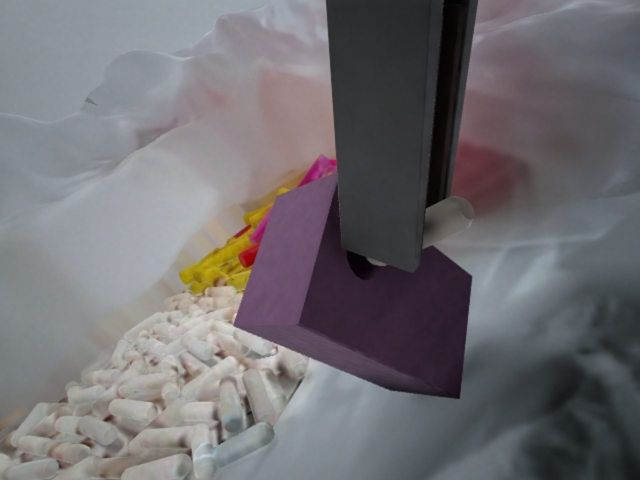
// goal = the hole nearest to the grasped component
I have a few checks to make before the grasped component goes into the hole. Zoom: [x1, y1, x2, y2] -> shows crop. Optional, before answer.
[290, 150, 470, 330]
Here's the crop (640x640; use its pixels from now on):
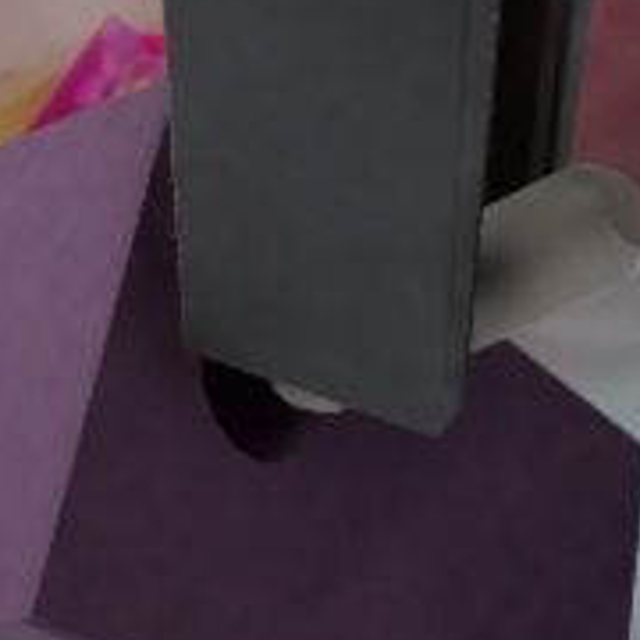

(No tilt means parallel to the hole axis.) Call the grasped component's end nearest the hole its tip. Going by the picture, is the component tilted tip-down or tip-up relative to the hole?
tip-down

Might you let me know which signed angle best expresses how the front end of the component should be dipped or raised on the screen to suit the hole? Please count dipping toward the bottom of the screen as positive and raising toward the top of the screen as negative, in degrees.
-11°

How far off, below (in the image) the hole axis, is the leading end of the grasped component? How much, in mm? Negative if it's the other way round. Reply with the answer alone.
0.1

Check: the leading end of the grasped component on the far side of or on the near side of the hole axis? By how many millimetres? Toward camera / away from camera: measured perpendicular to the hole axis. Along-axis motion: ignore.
far side, 0.3 mm

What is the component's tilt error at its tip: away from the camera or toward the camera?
The tip is off by 5° away from the camera.

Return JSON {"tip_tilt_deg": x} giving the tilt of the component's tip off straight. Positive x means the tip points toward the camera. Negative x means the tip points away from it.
{"tip_tilt_deg": -5}
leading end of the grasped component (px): (291, 368)
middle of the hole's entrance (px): (265, 371)
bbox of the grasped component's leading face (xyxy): [253, 323, 328, 414]
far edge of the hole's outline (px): (323, 361)
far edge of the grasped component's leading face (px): (324, 361)
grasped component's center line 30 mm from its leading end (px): (594, 226)
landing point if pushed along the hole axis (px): (268, 372)
